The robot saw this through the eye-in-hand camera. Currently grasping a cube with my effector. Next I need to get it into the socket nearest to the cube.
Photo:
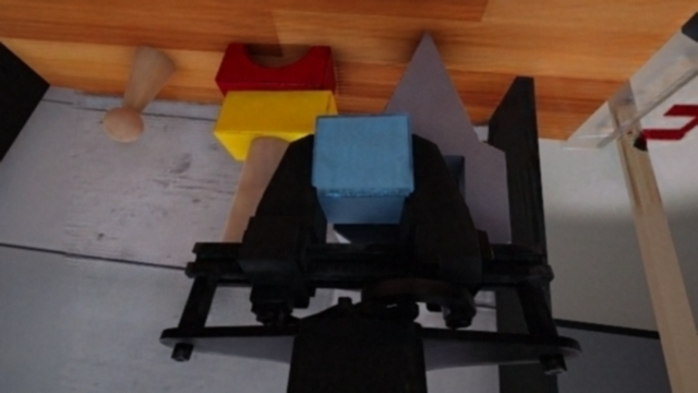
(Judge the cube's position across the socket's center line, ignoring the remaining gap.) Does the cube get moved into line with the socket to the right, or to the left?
right
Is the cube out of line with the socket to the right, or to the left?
left
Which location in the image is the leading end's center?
(364, 189)
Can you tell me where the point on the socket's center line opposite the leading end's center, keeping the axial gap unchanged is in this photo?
(419, 183)
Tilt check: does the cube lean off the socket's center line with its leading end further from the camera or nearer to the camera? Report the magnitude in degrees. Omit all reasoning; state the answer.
4° further
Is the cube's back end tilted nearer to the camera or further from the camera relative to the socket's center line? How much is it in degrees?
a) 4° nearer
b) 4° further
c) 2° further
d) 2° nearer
a
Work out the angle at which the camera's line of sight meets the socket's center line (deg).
26
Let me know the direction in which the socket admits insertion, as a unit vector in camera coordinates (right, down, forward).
[0.16, 0.43, 0.89]
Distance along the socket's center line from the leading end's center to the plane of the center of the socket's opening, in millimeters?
6.0 mm
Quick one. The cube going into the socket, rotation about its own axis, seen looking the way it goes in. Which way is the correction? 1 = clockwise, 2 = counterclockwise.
1
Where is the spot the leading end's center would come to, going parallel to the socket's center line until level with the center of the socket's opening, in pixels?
(366, 195)
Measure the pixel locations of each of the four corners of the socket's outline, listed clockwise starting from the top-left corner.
(380, 153), (464, 155), (465, 232), (372, 226)
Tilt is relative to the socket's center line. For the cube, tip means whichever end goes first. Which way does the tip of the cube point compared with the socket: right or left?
Left
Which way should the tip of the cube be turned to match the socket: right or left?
Right
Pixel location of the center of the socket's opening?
(419, 190)
